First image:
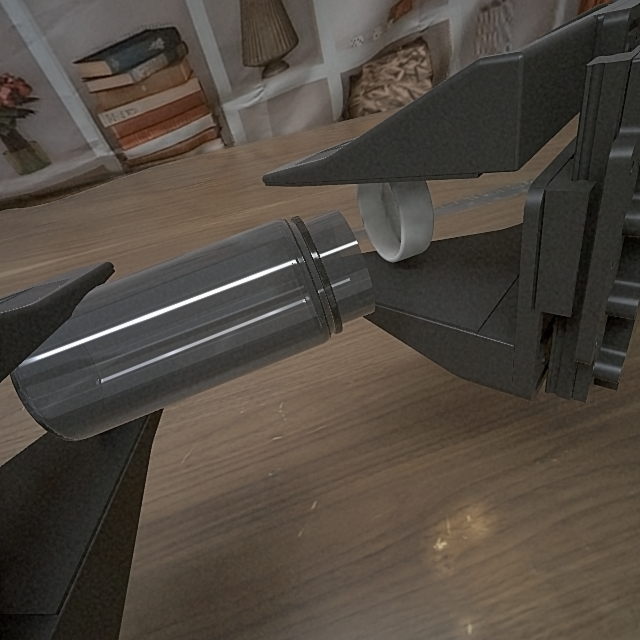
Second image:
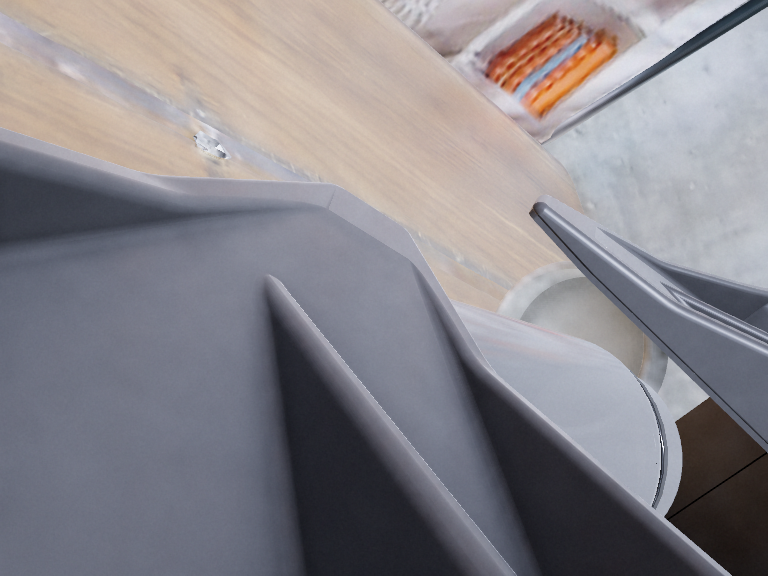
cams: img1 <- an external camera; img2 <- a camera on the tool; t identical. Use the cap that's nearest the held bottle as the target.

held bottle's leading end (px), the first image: (352, 262)
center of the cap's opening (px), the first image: (377, 212)
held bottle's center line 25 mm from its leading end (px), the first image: (268, 294)
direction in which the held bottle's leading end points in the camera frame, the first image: [0.93, -0.37, 0.07]
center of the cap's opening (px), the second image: (563, 346)
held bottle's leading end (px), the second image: (594, 455)
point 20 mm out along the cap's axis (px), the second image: (520, 331)
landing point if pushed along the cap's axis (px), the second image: (633, 458)
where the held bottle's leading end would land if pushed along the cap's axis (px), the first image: (416, 239)

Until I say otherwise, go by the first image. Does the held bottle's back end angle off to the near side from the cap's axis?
no

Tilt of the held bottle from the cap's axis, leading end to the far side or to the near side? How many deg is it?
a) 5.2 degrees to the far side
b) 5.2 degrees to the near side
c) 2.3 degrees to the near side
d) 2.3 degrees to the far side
b

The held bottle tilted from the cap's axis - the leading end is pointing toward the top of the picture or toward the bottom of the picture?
up

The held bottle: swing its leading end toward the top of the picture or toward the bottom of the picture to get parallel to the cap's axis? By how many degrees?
2.2 degrees down

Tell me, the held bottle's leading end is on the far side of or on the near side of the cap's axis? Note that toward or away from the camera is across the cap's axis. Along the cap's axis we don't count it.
near side

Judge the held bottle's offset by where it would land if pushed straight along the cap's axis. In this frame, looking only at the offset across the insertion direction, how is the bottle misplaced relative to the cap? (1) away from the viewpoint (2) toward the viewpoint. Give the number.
2

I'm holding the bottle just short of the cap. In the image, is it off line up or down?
down

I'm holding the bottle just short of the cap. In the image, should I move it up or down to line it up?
up

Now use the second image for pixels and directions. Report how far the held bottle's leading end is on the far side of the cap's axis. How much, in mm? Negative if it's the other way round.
-18

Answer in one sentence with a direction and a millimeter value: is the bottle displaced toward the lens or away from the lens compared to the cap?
It is displaced 18 mm toward the lens.
